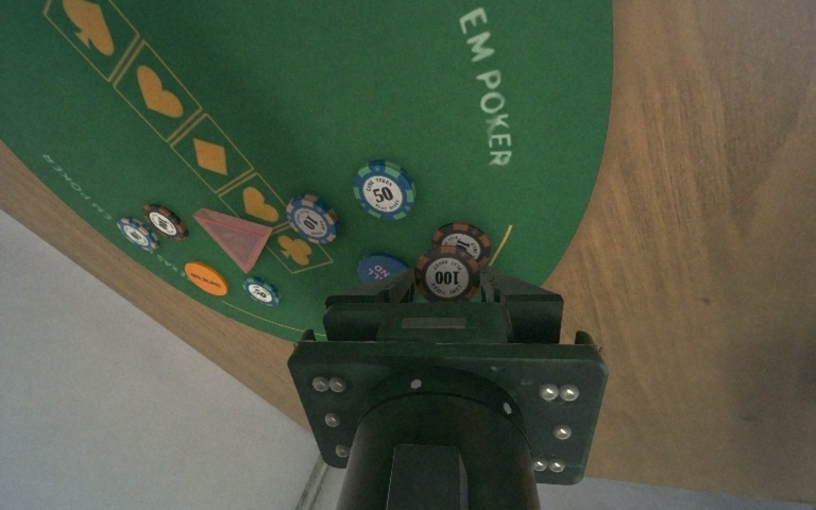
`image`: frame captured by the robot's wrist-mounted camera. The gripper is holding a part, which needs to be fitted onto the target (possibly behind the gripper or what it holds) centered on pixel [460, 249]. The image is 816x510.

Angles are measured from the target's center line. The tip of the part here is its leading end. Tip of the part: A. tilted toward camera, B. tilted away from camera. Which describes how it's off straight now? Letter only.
B
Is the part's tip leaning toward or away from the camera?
It's leaning away from the camera.
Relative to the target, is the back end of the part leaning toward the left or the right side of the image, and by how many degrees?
Toward the right side, 4.6 degrees
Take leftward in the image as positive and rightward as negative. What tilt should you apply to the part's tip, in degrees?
-4.6°
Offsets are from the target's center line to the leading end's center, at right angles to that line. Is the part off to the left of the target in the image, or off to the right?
It's off to the left.
